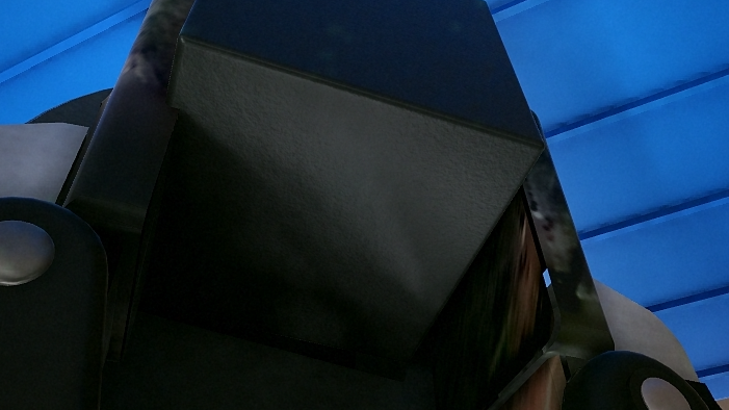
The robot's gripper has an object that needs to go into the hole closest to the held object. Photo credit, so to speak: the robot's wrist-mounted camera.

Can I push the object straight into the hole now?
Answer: Not yet. Roll the object 3° clockwise, as seen from its tail end. Then guide it straight in.
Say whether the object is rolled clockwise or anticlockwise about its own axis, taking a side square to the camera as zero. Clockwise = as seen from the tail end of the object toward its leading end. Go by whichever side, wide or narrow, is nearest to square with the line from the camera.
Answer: Anticlockwise
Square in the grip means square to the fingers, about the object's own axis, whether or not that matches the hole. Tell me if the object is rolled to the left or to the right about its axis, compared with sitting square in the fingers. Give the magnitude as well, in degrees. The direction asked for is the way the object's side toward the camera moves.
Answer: 1° left
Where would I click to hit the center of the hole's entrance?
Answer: (280, 239)
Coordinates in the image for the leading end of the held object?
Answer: (284, 237)
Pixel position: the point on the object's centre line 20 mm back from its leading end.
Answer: (327, 123)
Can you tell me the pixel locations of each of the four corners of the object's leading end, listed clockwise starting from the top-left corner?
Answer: (185, 134), (394, 191), (408, 365), (124, 303)
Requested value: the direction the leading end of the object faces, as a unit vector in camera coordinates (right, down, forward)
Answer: [-0.32, 0.75, 0.58]
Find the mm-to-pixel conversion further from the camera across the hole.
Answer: 4.7
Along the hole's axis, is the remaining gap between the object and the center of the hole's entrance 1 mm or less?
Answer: Yes
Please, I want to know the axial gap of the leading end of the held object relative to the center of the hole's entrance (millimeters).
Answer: 0.6
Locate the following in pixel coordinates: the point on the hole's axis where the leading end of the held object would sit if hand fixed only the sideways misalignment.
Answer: (281, 236)
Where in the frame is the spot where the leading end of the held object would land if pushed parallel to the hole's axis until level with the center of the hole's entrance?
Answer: (283, 240)
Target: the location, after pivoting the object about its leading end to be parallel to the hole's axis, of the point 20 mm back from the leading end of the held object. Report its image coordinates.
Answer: (328, 123)
